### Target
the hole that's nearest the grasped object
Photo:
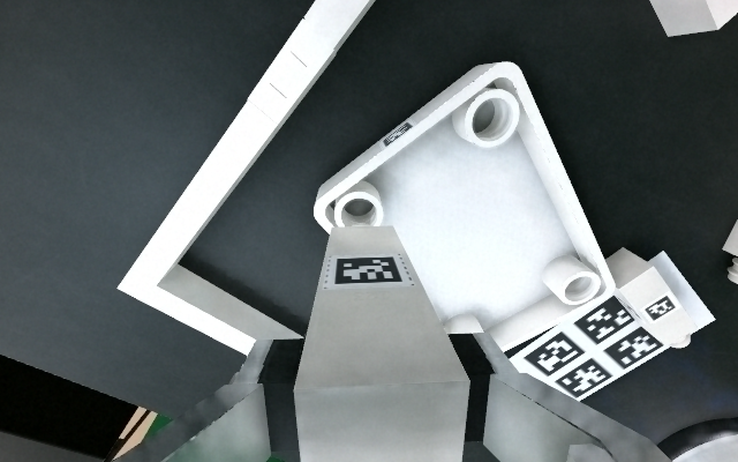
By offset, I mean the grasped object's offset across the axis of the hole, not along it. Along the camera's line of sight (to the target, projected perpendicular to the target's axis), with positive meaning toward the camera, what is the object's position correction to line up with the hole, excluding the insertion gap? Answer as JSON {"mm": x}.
{"mm": 2}
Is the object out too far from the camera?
Yes
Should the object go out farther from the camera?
No
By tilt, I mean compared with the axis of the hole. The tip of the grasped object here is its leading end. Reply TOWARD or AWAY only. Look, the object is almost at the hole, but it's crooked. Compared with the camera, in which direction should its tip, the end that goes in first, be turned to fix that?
TOWARD
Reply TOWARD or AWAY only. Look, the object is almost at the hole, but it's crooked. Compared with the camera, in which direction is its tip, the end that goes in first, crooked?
AWAY
